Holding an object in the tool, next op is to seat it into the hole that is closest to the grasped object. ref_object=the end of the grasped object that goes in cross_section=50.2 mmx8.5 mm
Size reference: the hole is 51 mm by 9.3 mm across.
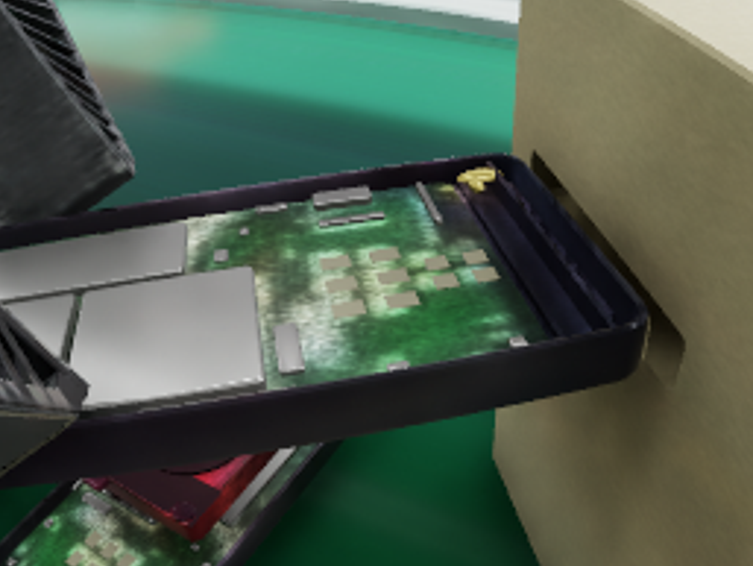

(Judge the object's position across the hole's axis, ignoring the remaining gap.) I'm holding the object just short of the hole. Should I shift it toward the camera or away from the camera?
I should shift it away from the camera.
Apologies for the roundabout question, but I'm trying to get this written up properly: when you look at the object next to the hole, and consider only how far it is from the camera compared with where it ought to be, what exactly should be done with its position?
Move it farther from the camera
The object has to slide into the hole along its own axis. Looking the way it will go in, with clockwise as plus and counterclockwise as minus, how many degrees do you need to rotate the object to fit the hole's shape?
+3°
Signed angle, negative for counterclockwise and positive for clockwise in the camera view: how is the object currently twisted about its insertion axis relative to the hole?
-3°
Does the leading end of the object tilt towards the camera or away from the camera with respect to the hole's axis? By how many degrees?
0 degrees
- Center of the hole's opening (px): (593, 254)
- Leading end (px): (575, 245)
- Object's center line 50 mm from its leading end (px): (213, 304)
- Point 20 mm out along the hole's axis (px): (460, 276)
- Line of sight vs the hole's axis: 66 degrees
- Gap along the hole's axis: 3.3 mm
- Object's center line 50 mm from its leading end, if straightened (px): (213, 302)
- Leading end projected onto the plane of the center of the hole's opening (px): (595, 241)
